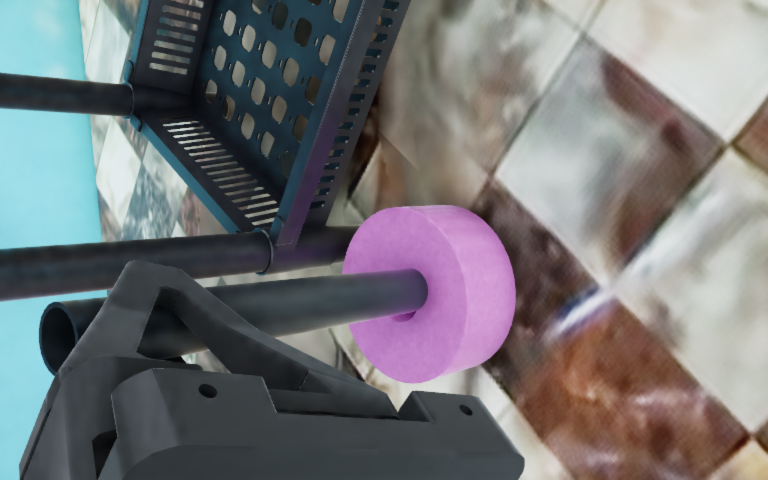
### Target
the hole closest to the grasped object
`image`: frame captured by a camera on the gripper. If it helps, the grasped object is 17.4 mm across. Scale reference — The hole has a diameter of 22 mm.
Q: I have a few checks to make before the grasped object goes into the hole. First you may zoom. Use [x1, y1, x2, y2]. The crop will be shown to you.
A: [240, 130, 490, 380]
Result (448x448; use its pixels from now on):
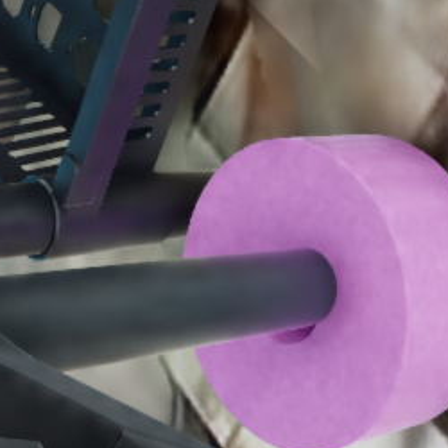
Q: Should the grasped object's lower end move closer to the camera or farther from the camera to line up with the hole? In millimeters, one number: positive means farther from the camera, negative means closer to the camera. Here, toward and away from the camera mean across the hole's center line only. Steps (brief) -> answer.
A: Leading end at [303, 286], hole at [284, 296]
Gap along the axis ≈ 4.0 mm
Pushed straight in, it lands at [316, 284]
Its miss has a component of 33.1 px closer to the camera
Scale that way ≈ 3.17 px/mm
Offset = 33.1 / 3.17 = 10.4 mm
Answer: 10.4
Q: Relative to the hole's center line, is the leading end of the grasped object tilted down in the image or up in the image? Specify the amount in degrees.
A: 1° down
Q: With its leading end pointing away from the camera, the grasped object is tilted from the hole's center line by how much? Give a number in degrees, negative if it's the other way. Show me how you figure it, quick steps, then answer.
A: Leading end at [303, 286]
50 mm back along its center line: [153, 307]
If it were straight, that would be at [125, 316]
The difference has a component of 26.2 px closer to the camera
At about 3.28 px/mm, that's 26.2 / 3.28 = 8.0 mm
Its rear end leans asin(8.0 / 50) = 9° that way, so its leading end points farther from the camera
Answer: 9
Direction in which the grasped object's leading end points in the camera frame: [0.60, -0.02, 0.80]
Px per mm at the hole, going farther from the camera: 3.1
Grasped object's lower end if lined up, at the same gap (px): [272, 298]
